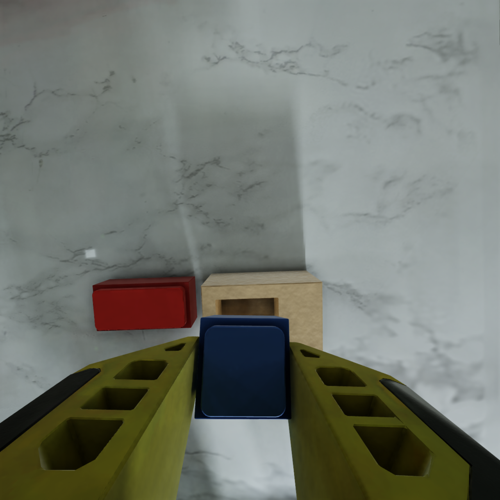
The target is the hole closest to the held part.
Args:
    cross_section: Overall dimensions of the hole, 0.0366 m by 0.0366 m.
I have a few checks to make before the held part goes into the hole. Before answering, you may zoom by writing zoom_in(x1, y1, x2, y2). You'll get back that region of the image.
zoom_in(110, 230, 340, 460)
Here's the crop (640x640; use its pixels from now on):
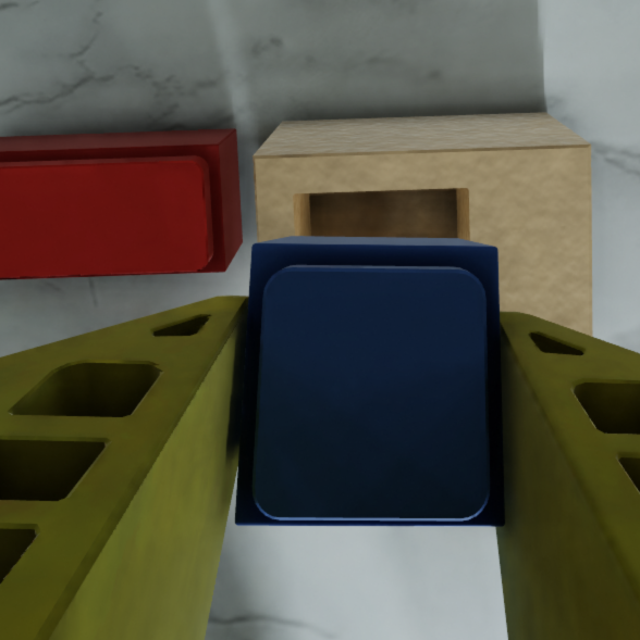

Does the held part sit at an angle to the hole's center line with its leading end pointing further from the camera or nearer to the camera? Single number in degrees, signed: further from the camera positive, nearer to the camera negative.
19

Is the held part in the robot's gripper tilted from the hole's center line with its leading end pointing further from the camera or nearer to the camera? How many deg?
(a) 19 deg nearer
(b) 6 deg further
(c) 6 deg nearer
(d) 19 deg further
d

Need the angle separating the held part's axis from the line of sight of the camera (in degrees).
9 deg

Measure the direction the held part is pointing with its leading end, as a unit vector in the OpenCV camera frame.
[-0.02, 0.24, 0.97]

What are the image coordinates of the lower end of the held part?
[373, 328]

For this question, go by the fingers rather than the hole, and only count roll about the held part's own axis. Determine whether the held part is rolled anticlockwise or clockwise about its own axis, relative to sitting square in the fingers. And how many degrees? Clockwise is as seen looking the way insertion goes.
Anticlockwise, 1 deg

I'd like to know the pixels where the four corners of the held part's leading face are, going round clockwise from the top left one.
[289, 235], [460, 238], [462, 427], [279, 425]

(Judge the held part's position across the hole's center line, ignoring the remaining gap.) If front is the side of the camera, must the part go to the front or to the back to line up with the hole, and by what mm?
To the front, 0.7 mm.

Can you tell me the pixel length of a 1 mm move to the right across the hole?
4.8

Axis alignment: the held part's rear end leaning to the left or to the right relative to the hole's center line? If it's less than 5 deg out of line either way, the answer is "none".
none

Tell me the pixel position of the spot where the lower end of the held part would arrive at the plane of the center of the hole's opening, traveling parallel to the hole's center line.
[375, 278]

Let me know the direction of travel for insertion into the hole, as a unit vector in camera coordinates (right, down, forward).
[0.00, -0.09, 1.00]

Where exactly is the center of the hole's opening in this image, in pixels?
[383, 275]

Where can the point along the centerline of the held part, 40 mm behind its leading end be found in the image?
[372, 382]

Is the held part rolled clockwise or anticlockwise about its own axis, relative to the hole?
Clockwise

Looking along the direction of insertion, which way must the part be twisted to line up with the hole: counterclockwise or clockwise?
counterclockwise

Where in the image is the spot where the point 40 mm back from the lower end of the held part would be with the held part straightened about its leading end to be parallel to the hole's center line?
[366, 499]

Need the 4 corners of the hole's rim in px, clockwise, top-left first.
[292, 193], [468, 187], [472, 355], [300, 361]

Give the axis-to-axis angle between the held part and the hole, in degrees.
19 deg
